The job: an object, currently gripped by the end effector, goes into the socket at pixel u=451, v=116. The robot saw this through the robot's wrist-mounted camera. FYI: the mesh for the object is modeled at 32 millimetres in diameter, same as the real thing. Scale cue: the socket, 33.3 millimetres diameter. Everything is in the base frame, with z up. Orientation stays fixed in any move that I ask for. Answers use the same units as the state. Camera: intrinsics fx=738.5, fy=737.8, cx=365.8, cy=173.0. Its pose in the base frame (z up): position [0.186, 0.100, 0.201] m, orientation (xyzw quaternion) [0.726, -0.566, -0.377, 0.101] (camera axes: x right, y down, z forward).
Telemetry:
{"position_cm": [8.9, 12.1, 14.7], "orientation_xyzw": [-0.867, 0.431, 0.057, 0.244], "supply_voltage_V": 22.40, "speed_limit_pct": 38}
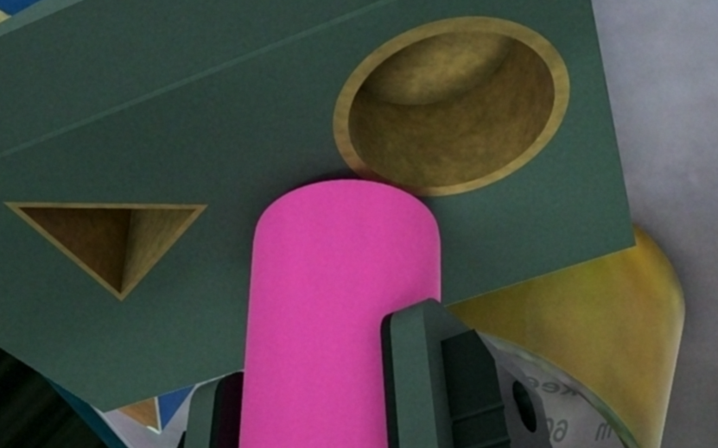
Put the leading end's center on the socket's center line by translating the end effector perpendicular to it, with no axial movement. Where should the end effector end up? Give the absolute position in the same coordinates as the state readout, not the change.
[11.2, 10.7, 14.0]
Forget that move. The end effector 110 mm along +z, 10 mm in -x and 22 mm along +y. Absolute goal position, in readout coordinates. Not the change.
[7.9, 14.3, 25.7]
